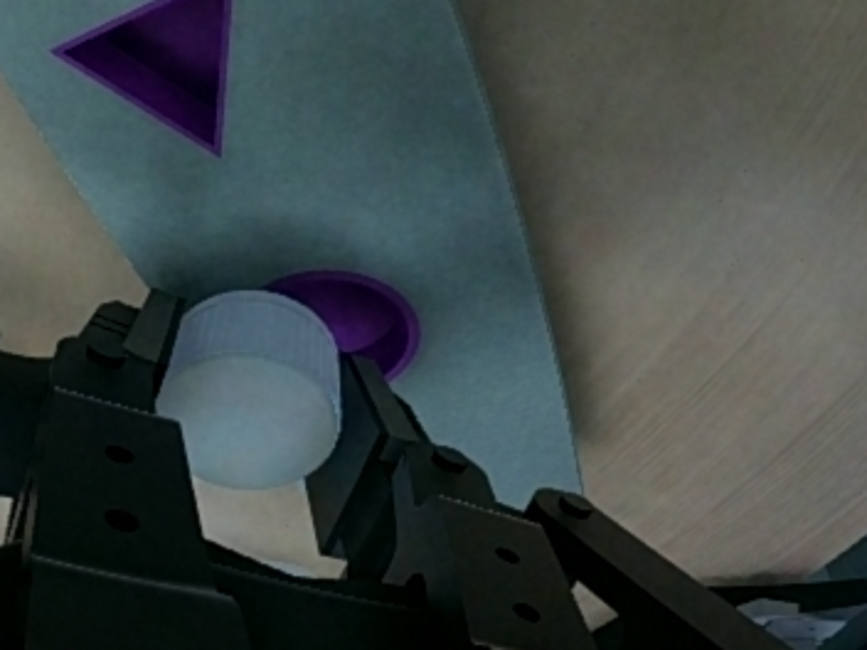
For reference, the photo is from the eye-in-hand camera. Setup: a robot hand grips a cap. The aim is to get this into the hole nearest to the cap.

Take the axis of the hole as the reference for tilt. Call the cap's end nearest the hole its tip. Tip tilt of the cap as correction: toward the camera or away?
As correction, the tip should be tilted 14° toward the camera.
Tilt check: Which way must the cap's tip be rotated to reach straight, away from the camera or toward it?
The tip must be rotated 14° toward the camera.
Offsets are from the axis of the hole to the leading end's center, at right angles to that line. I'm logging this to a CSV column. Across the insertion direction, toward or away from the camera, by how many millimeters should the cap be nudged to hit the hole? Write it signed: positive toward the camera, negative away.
-4.4
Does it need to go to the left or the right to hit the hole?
right
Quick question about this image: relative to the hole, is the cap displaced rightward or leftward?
It's displaced leftward.
